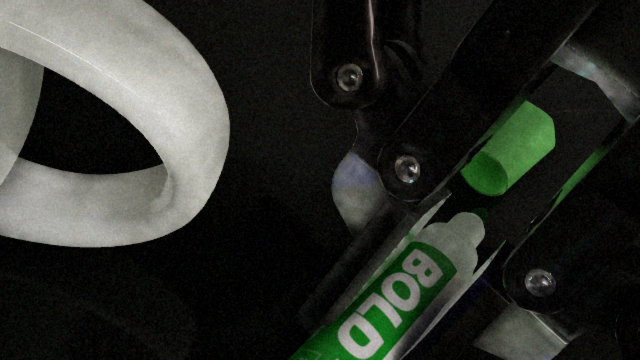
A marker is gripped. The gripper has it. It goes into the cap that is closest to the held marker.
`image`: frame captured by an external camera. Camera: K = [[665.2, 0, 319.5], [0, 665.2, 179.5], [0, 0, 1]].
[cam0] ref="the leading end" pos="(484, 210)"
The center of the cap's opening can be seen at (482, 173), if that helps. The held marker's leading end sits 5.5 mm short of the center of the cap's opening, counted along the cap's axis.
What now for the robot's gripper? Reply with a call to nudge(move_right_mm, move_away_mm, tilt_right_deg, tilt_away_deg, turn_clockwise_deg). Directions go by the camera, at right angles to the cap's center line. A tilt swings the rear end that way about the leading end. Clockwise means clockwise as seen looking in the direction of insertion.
nudge(-6.8, -4.4, 0, 10, 0)
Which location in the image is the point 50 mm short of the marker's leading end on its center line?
(380, 325)
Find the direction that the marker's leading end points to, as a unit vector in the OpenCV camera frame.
[0.61, -0.47, 0.64]
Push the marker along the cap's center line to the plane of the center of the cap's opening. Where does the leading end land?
(494, 198)
